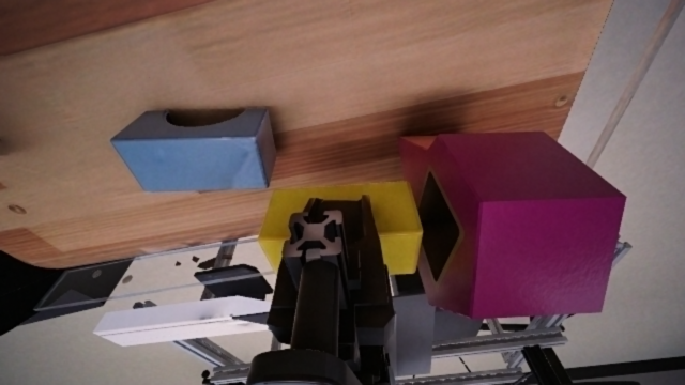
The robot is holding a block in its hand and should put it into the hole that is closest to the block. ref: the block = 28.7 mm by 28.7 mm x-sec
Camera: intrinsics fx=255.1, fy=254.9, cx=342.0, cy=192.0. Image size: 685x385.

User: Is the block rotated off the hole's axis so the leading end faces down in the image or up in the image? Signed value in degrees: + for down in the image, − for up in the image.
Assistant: -1
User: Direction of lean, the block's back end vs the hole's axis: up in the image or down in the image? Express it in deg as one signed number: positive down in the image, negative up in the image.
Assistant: 1
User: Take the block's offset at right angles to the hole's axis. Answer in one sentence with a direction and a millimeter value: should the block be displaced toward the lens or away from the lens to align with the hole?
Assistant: It should be displaced 12 mm toward the lens.
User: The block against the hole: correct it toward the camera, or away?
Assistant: toward the camera
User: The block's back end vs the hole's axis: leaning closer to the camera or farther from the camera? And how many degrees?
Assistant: farther, 6 degrees
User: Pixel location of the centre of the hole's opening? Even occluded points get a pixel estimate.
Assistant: (432, 226)
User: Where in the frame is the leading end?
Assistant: (413, 226)
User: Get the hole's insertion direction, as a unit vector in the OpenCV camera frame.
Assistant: [1.00, -0.03, 0.03]
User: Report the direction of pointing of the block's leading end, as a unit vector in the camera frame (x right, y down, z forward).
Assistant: [1.00, -0.06, -0.08]
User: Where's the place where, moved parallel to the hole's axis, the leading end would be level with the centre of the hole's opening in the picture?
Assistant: (421, 226)
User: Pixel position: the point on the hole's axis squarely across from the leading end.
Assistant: (423, 226)
